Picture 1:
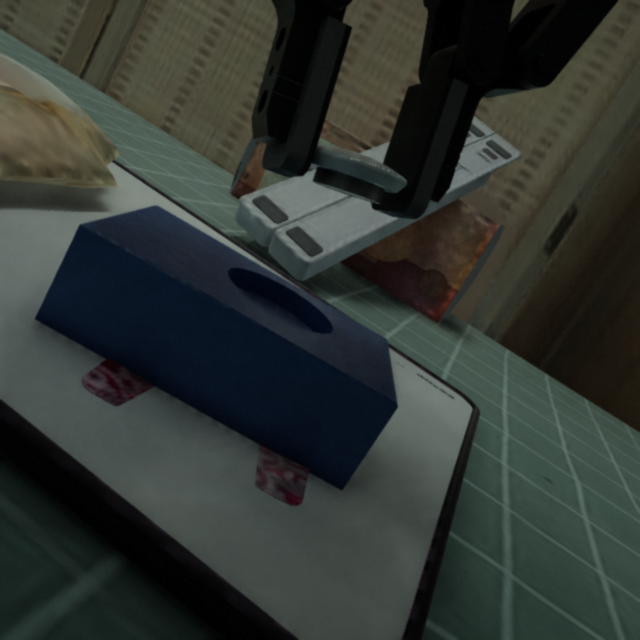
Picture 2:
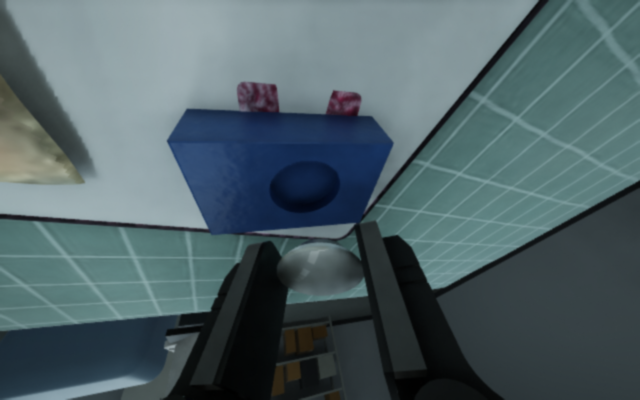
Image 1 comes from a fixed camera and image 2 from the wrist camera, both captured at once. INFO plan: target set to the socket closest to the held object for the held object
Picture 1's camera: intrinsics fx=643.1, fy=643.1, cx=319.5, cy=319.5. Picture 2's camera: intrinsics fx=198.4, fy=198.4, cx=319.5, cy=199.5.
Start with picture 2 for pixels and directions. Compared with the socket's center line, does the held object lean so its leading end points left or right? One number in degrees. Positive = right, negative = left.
+11
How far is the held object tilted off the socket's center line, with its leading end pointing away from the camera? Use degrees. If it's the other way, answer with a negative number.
+9
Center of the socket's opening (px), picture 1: (281, 299)
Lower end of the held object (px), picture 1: (346, 192)
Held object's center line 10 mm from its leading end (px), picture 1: (358, 156)
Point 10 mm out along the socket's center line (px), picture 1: (299, 269)
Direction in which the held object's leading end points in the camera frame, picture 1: [-0.31, 0.94, 0.15]
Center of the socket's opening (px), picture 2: (305, 189)
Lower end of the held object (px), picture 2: (320, 255)
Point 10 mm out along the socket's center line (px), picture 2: (309, 205)
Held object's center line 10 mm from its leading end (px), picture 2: (320, 282)
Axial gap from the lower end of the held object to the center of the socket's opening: 3.5 cm
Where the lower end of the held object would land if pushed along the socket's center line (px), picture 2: (306, 190)
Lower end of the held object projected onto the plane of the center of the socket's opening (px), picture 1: (283, 300)
